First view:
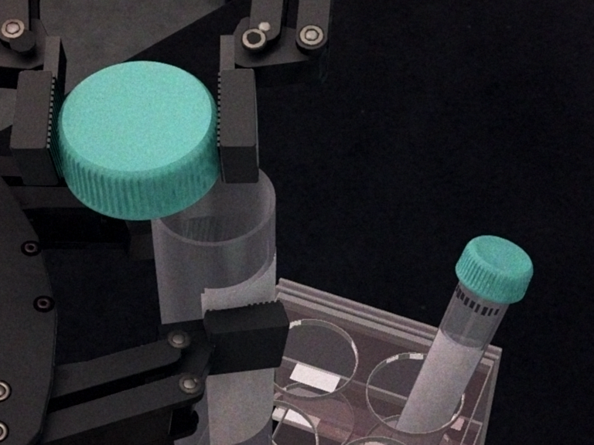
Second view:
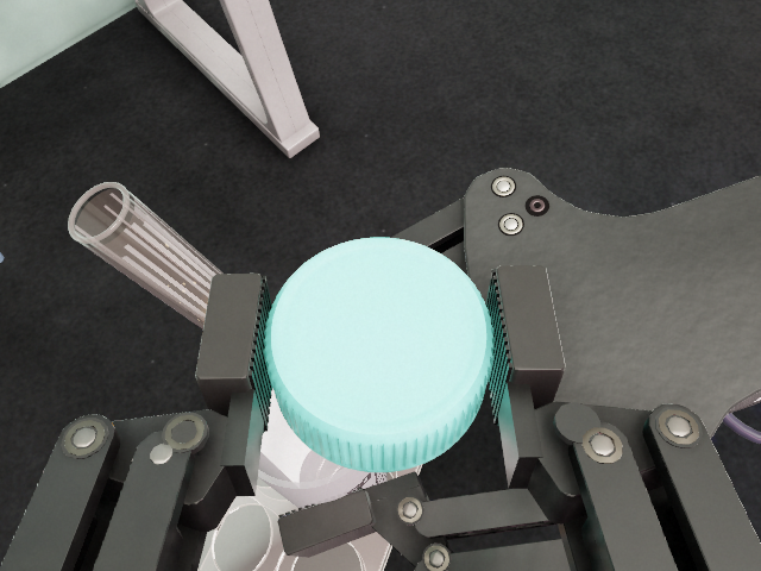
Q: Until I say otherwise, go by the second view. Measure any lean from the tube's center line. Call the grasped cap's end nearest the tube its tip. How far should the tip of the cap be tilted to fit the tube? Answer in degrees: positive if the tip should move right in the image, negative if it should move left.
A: +2°

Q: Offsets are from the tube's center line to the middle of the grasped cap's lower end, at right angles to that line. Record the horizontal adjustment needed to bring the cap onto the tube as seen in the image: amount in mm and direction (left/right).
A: 14 mm left

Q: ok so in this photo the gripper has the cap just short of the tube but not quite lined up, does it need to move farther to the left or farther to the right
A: farther to the left

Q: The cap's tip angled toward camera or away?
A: toward
